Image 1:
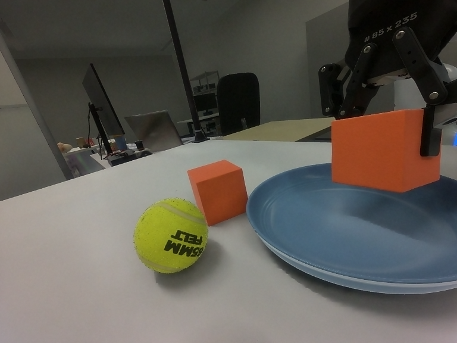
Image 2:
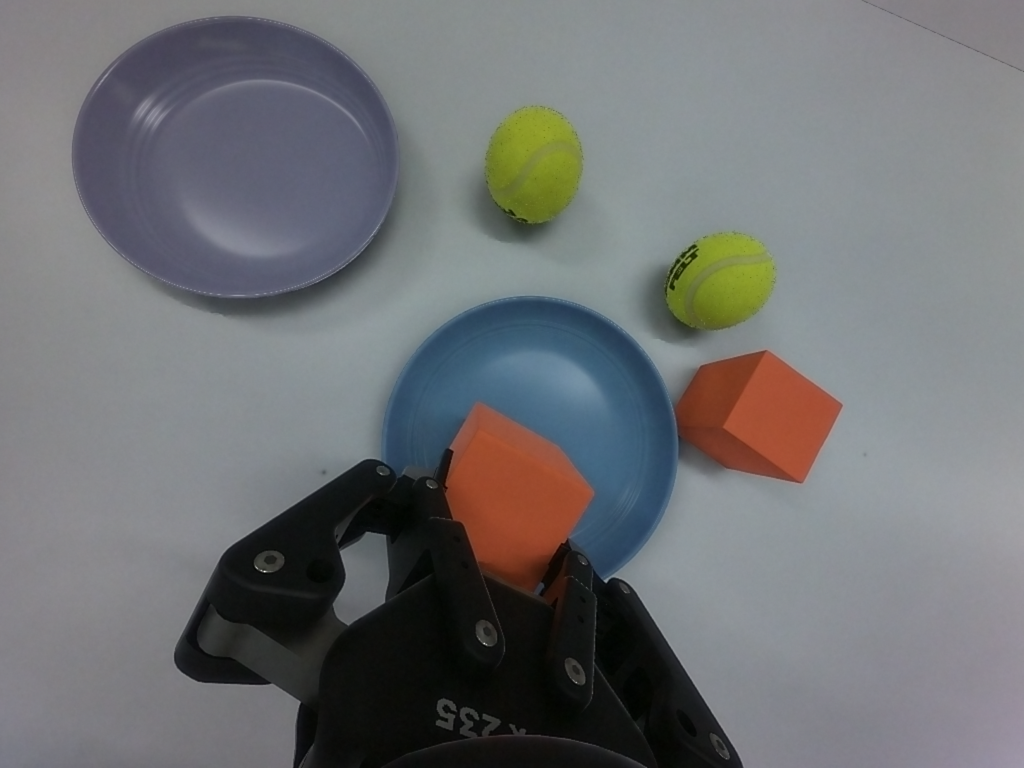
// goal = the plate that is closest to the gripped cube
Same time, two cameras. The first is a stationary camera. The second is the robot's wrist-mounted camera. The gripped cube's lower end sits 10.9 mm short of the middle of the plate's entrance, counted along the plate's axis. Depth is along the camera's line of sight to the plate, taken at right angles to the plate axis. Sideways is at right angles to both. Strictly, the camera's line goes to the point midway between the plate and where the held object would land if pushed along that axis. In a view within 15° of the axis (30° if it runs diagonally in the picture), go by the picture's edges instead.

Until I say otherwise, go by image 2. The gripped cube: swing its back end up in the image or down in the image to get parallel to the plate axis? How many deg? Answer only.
12.1° up
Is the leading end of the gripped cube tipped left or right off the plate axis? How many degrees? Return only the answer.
1.3° left
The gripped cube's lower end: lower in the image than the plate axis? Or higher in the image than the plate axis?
Lower
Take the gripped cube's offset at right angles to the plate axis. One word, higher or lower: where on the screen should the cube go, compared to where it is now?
higher
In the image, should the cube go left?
No
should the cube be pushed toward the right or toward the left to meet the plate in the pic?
toward the right
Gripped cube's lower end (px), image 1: [381, 181]
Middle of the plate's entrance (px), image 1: [344, 195]
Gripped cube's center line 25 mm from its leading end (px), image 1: [381, 155]
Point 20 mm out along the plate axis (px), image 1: [344, 177]
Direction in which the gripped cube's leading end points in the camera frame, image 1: [0.09, 0.99, 0.14]
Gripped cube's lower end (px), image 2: [493, 467]
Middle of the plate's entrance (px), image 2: [537, 441]
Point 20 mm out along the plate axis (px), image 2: [542, 444]
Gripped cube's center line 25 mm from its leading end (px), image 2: [496, 484]
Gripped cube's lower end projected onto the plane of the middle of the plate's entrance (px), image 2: [492, 464]
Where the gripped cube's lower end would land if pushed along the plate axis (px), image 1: [380, 191]
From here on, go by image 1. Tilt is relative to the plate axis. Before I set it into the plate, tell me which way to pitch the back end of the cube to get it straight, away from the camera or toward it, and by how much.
Toward the camera by 12.1°
